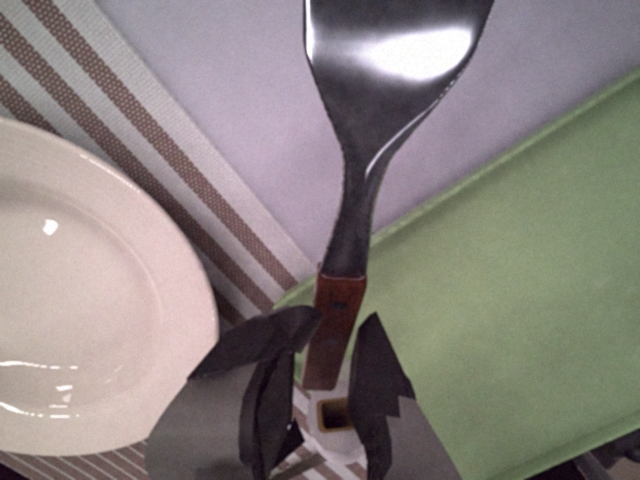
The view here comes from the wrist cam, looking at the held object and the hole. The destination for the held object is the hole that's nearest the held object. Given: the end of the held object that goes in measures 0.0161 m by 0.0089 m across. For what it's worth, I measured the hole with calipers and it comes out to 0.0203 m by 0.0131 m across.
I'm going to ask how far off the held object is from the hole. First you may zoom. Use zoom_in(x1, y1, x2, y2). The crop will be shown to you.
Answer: zoom_in(250, 340, 390, 480)
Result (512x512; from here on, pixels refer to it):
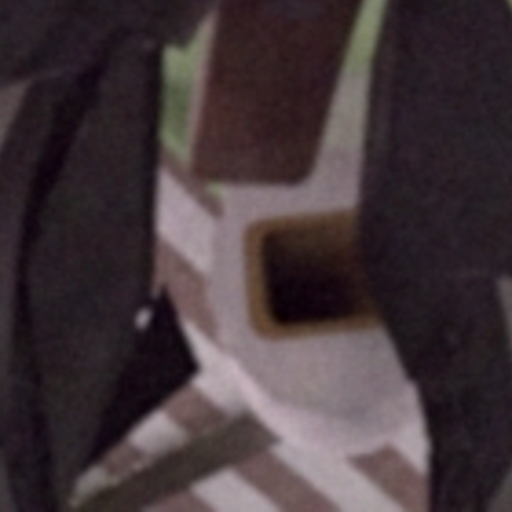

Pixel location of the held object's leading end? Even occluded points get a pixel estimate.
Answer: x=249, y=154

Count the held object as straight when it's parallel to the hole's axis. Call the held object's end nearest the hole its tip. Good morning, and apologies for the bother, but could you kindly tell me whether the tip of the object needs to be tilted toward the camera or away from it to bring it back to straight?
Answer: Toward

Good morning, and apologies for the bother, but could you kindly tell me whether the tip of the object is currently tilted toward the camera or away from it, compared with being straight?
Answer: Away

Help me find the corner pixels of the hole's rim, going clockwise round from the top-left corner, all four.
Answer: x=257, y=230, x=396, y=213, x=411, y=312, x=266, y=329

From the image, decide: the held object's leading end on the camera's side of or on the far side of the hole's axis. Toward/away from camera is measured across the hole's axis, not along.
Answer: far side

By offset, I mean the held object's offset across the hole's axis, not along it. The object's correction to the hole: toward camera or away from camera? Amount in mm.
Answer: Toward camera, 8.1 mm.

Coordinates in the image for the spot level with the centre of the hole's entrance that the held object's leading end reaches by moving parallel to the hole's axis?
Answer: x=262, y=220

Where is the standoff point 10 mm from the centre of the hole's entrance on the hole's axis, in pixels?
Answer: x=331, y=250

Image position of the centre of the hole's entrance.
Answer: x=332, y=270

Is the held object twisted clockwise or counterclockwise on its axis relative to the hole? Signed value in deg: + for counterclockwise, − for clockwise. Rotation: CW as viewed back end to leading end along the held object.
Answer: -6

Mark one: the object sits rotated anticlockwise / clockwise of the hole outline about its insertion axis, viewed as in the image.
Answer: clockwise

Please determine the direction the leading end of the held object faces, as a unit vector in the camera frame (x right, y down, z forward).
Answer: [-0.07, 0.61, 0.79]

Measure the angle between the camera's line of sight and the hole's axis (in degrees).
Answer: 14 degrees
